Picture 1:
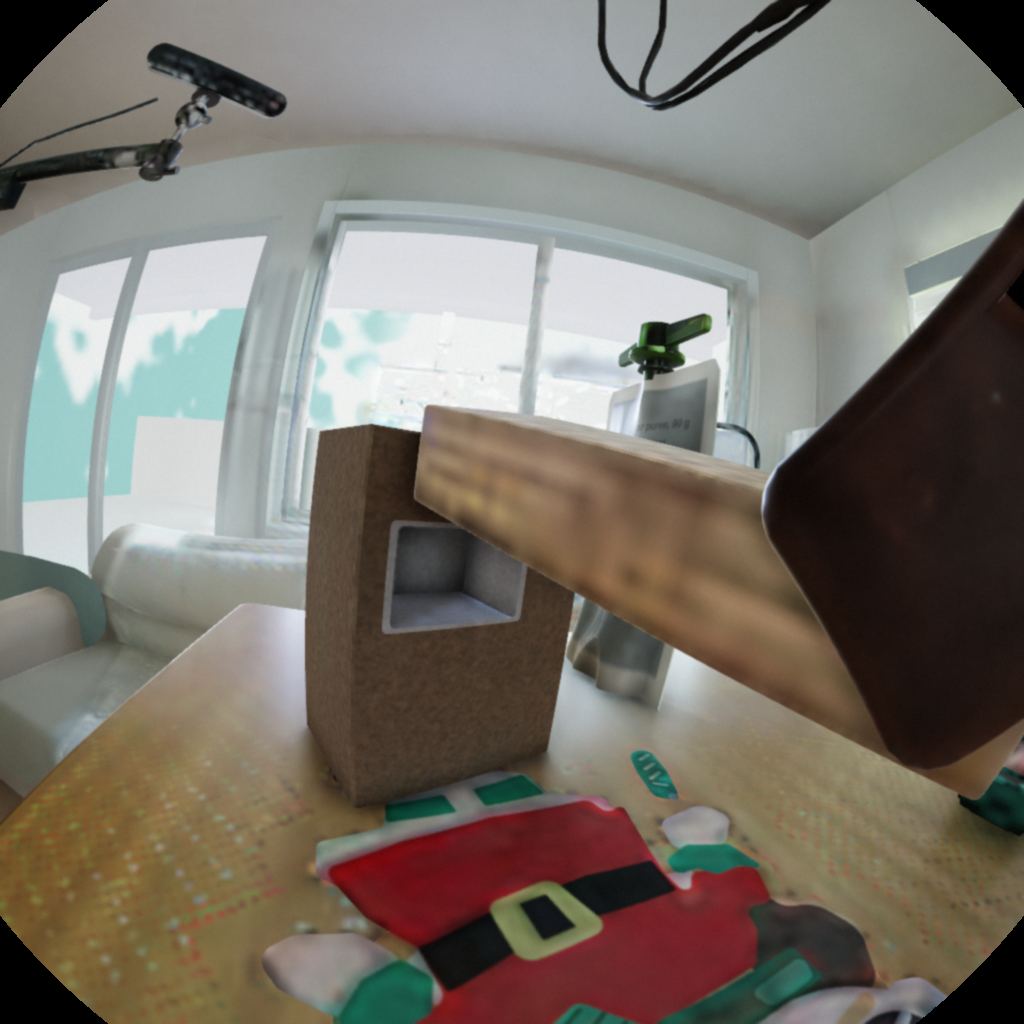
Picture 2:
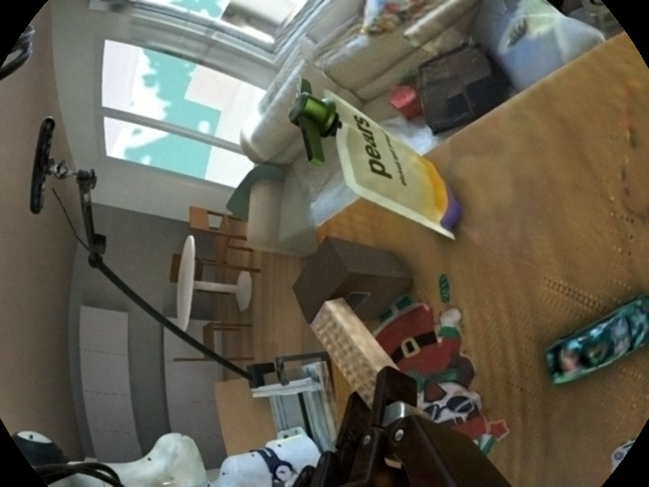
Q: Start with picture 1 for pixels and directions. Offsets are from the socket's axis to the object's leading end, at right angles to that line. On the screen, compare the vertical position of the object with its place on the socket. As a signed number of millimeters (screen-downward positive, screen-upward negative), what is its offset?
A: -21.1 mm
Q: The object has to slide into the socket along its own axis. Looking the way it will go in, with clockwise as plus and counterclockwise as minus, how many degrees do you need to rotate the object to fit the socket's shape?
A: +6°
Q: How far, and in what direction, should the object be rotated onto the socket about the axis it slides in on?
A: 6 degrees clockwise
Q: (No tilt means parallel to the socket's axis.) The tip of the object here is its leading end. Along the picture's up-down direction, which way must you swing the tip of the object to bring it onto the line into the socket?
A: Downward
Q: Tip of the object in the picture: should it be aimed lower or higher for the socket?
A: lower
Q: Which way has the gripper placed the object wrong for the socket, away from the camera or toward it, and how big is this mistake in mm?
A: Toward the camera, 4.6 mm.
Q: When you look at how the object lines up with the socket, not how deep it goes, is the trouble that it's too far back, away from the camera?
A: No
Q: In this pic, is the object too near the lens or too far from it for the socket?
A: Too near
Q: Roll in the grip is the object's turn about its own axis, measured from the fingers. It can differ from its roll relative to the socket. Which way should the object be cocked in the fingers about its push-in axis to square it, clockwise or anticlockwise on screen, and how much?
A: clockwise, 5°
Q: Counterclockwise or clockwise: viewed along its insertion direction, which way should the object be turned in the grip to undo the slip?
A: It should be turned clockwise in the grip.
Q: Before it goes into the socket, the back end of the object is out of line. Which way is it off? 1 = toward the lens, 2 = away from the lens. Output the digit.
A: 2
